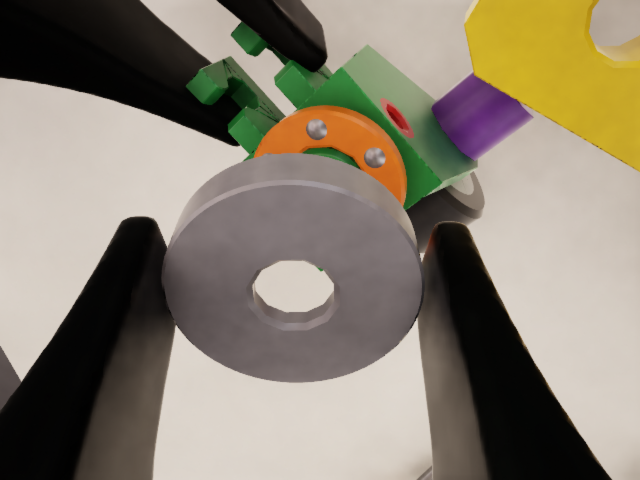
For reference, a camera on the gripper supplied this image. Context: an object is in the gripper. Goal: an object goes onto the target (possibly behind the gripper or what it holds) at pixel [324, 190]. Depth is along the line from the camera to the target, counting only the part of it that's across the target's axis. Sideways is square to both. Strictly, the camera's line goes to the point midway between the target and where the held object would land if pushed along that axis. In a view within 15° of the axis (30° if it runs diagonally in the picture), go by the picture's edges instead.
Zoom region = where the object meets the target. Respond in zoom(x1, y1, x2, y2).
zoom(110, 70, 500, 460)
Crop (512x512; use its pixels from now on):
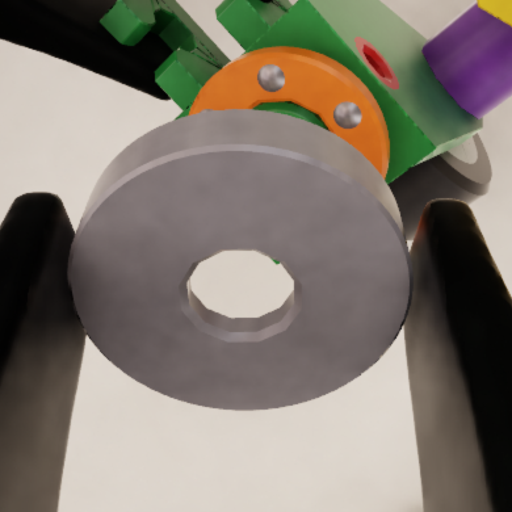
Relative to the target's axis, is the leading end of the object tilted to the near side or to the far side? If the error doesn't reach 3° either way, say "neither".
neither
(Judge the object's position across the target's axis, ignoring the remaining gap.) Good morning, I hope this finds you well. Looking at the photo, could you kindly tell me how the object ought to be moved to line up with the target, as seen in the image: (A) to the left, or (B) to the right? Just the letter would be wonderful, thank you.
A
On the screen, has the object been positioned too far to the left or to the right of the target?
It has been positioned too far to the right.
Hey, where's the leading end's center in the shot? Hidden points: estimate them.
(243, 251)
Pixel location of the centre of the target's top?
(281, 158)
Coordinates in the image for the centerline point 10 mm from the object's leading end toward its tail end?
(240, 295)
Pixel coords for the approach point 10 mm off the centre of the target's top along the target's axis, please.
(268, 179)
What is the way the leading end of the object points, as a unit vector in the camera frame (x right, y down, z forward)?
[0.00, -0.57, 0.82]
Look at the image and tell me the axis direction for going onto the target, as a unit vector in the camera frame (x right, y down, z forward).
[0.24, -0.45, 0.86]
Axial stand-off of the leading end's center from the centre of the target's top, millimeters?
36 mm
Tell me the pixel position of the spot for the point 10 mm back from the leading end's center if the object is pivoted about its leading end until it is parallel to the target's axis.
(223, 286)
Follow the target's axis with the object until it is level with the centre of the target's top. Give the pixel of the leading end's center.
(295, 160)
